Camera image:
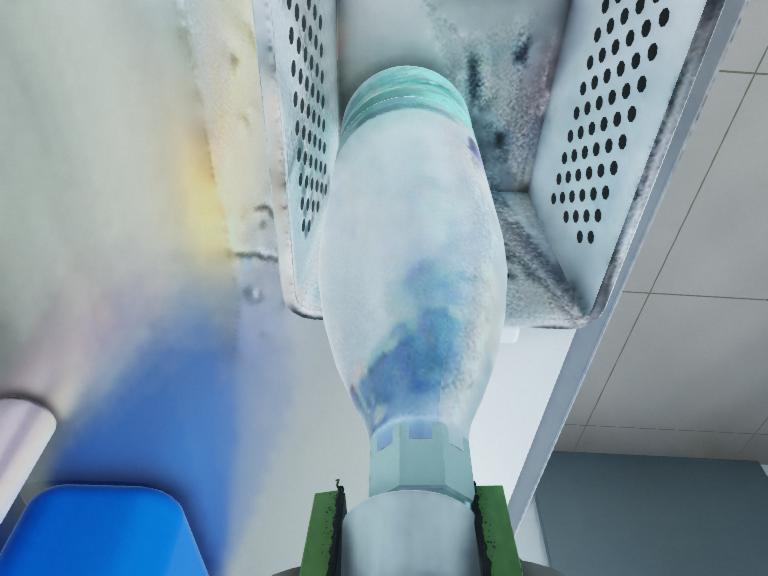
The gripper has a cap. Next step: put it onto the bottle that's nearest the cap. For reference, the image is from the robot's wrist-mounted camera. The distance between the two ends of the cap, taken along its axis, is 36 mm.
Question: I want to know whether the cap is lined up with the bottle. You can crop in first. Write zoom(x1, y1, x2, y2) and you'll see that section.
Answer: zoom(270, 336, 510, 576)
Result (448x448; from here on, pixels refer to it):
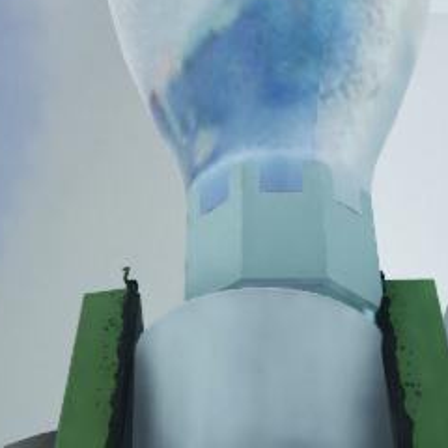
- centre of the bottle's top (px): (283,331)
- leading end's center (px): (260,350)
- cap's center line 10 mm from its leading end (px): (263,425)
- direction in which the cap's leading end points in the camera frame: [0.01, -0.63, 0.77]
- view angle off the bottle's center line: 62 degrees
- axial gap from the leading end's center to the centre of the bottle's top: 3 mm
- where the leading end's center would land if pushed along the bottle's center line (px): (260,331)
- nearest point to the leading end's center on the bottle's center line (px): (283,350)
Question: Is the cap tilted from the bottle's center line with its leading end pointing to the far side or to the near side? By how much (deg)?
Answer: 0 degrees
